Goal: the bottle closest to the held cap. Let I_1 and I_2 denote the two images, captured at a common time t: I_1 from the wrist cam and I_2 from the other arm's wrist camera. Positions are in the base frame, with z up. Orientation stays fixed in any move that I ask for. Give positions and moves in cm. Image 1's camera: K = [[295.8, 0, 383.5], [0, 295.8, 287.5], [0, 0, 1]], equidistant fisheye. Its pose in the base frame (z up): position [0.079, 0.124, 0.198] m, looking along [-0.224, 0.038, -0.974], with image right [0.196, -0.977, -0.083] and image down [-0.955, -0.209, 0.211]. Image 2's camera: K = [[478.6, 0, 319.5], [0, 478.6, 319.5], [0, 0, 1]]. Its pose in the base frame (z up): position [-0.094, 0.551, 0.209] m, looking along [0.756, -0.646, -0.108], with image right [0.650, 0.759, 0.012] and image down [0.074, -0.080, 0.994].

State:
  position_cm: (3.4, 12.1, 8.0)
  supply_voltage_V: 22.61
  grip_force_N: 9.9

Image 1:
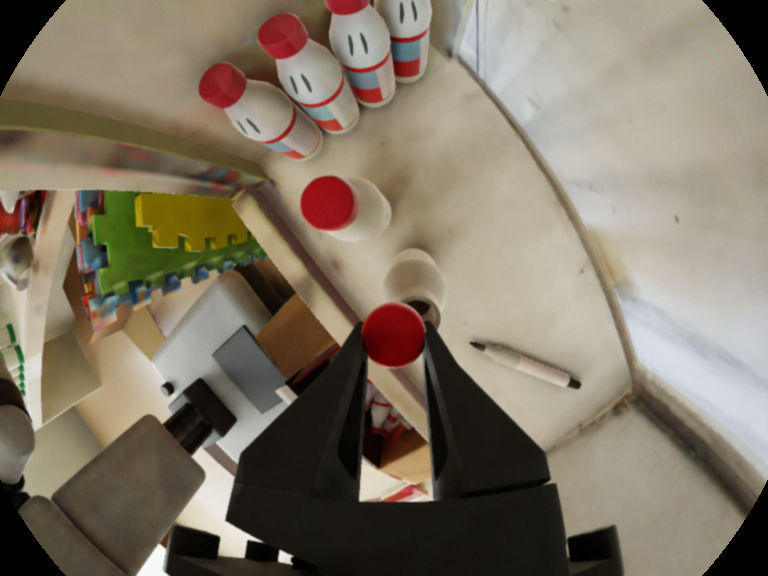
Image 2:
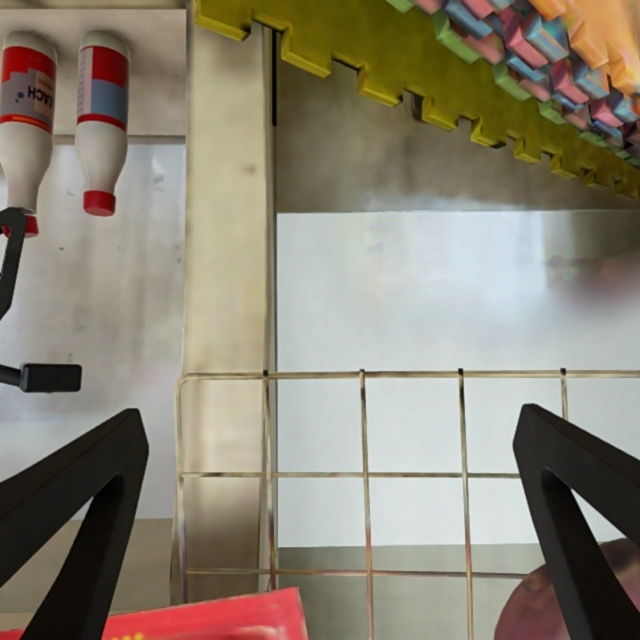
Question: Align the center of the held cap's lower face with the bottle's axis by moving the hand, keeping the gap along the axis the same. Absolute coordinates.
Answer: (3.9, 11.2, 8.0)
